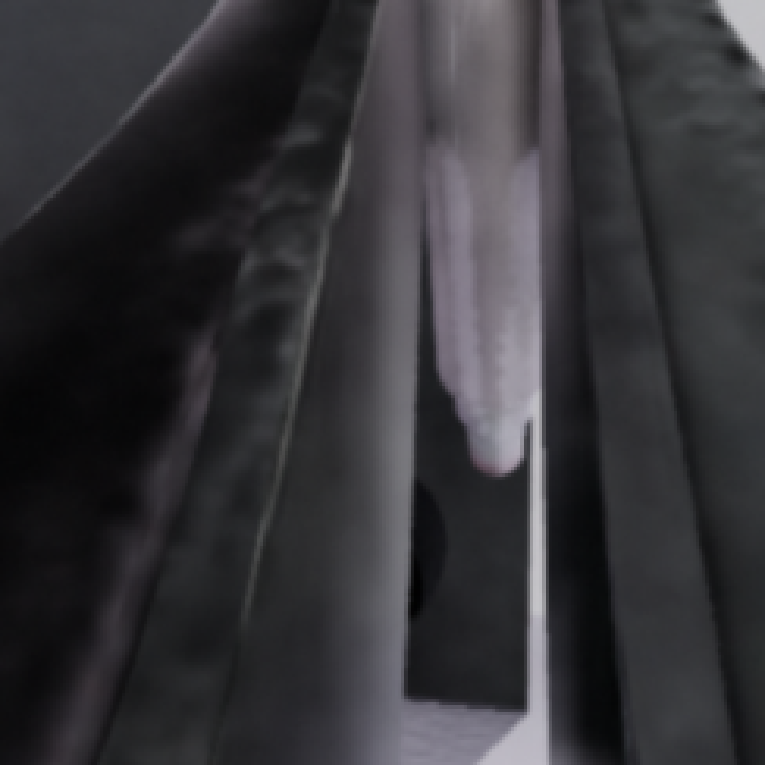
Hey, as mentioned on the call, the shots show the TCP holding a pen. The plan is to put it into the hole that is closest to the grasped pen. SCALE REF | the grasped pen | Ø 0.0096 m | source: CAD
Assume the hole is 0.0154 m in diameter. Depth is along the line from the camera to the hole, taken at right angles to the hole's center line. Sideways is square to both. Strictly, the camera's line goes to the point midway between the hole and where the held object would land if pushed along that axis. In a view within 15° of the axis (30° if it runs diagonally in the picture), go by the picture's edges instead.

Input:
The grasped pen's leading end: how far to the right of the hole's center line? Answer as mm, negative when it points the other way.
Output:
7.7
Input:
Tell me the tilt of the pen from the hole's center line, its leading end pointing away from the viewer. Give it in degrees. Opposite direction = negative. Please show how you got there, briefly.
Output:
Leading end at x=496, y=460
30 mm back along its center line: x=488, y=208
If it were straight, that would be at x=580, y=305
The difference has a component of 61.0 px away from the viewer
At about 11.49 px/mm, that's 61.0 / 11.49 = 5.3 mm
Its rear end leans asin(5.3 / 30) = 10° that way, so its leading end points toward the viewer
So: -10
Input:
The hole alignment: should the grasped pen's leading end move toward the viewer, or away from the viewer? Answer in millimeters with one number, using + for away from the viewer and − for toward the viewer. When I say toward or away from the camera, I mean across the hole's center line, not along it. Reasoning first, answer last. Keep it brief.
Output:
Leading end at x=496, y=460, hole at x=366, y=541
Gap along the axis ≈ 11.4 mm
Pushed straight in, it lands at x=472, y=504
Its miss has a component of 84.2 px away from the viewer
Scale that way ≈ 10.62 px/mm
Offset = 84.2 / 10.62 = 7.9 mm
So: -7.9
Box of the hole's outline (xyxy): [283, 459, 447, 632]
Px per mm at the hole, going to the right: 10.7
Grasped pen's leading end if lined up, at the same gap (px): x=381, y=499
